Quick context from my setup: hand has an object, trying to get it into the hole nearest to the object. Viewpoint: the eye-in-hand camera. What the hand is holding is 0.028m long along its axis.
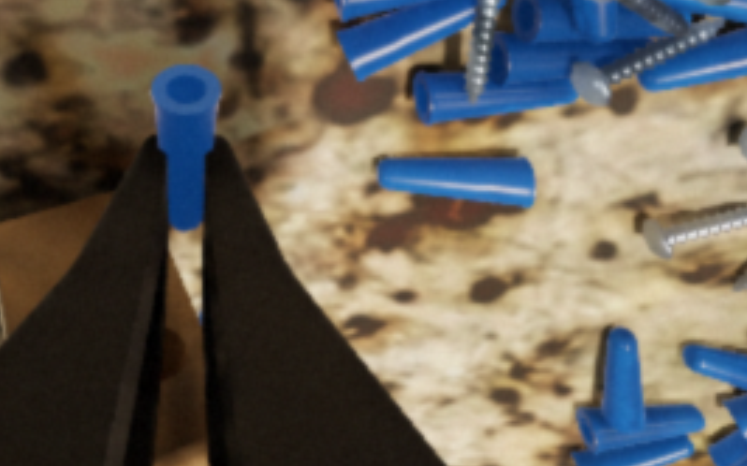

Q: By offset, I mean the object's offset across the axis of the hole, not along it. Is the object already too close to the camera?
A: No
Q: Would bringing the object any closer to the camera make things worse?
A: No
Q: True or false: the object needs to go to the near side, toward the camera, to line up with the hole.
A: True
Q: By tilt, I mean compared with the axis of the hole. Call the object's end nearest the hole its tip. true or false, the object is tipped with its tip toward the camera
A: false
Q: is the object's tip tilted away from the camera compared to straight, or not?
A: yes
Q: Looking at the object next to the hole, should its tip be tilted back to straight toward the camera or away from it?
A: Its tip should be tilted back toward the camera.
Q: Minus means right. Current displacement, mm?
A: -3.6 mm
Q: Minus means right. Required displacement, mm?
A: 3.6 mm
